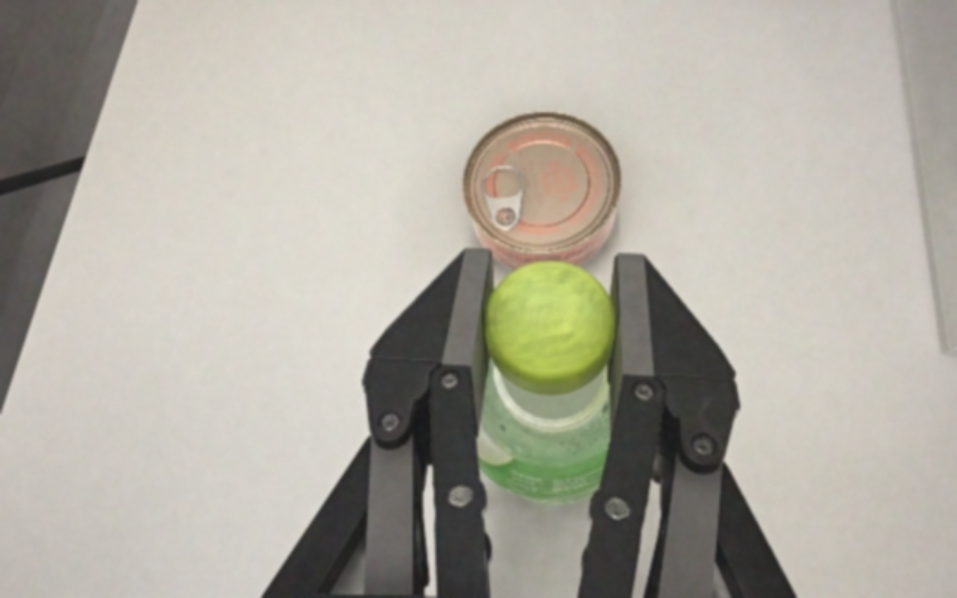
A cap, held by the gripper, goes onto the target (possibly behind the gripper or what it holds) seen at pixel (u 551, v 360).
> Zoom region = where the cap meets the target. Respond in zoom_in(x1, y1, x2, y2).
zoom_in(430, 220, 700, 490)
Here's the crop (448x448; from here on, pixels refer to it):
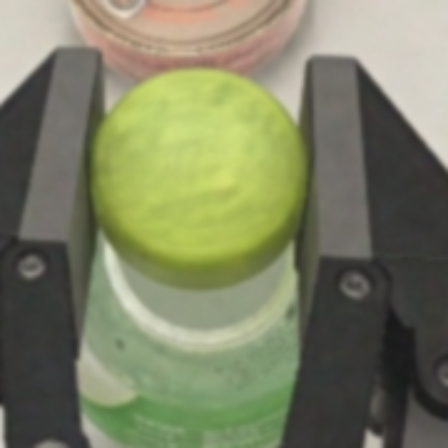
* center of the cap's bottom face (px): (198,189)
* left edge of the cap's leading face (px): (93,192)
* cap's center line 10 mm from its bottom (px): (197,164)
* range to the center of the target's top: 15.8 cm
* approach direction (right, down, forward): [0.12, 0.31, 0.94]
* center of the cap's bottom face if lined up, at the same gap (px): (201,229)
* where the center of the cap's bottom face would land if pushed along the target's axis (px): (198,193)

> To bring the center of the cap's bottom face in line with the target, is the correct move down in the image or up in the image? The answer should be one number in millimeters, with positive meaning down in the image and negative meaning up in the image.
6.0

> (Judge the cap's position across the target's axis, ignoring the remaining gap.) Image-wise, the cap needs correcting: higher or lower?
Lower

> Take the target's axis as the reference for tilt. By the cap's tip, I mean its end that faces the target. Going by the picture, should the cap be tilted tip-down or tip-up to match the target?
tip-up

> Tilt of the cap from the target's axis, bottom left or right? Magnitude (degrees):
0.4 degrees left

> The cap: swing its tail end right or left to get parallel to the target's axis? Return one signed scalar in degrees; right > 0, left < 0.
-0.4
